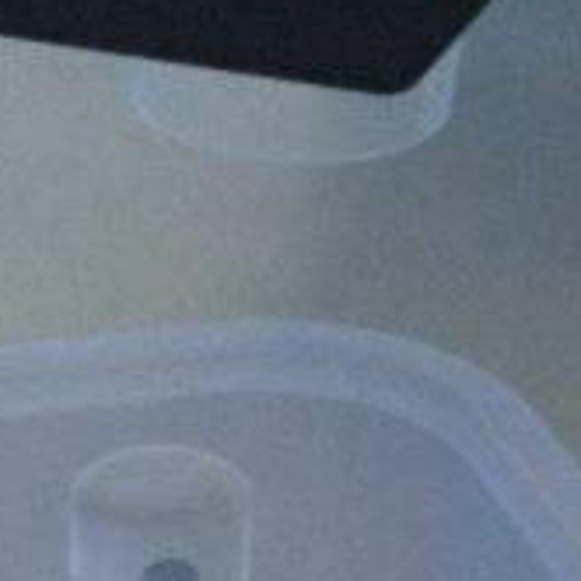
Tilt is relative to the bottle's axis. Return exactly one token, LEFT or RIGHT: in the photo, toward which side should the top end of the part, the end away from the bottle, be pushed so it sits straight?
LEFT
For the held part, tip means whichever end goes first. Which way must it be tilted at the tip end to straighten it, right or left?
right
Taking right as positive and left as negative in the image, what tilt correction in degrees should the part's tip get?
4°
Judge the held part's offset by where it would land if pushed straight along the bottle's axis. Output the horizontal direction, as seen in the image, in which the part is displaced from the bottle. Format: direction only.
right
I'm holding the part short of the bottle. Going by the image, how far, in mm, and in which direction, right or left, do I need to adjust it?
7.8 mm, left
